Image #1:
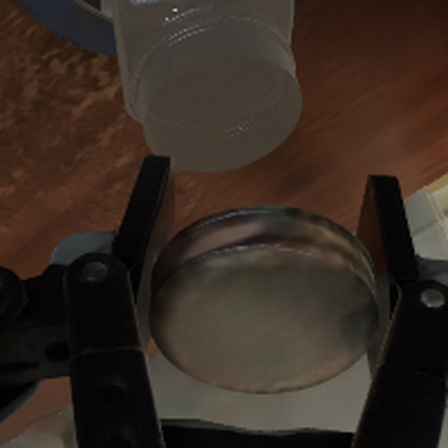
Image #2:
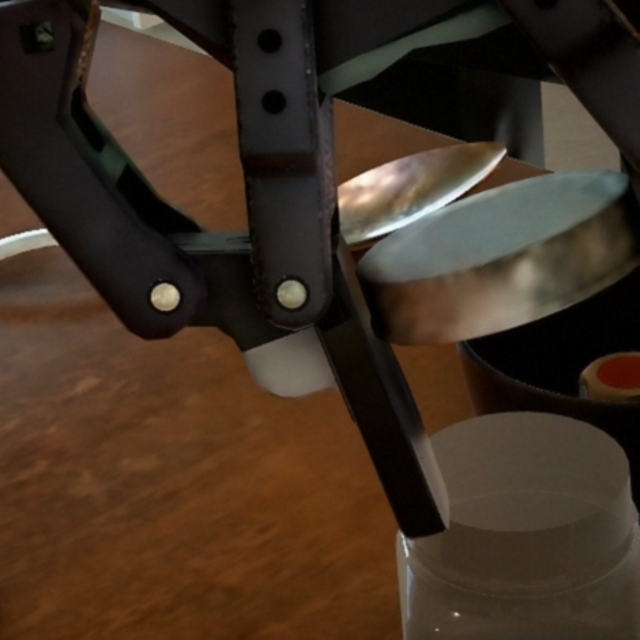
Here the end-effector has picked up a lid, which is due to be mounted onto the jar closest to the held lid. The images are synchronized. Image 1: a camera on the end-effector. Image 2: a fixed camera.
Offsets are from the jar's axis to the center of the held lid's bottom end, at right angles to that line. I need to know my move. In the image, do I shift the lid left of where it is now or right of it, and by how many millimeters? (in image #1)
Right of it, 1.6 mm

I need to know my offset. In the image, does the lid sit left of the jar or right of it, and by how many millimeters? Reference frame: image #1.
Left of it, 1.6 mm

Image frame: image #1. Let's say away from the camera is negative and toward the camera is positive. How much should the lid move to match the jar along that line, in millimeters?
+8.6 mm

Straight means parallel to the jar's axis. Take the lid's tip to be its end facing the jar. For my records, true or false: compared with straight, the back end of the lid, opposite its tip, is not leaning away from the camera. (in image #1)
True

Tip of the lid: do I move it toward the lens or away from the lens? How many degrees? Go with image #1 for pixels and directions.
Toward the lens, 16°

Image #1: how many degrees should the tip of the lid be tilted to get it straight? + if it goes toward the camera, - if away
+16°

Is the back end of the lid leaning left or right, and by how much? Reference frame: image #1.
Left, 11°

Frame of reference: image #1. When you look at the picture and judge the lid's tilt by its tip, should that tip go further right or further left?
The tip should go further left.
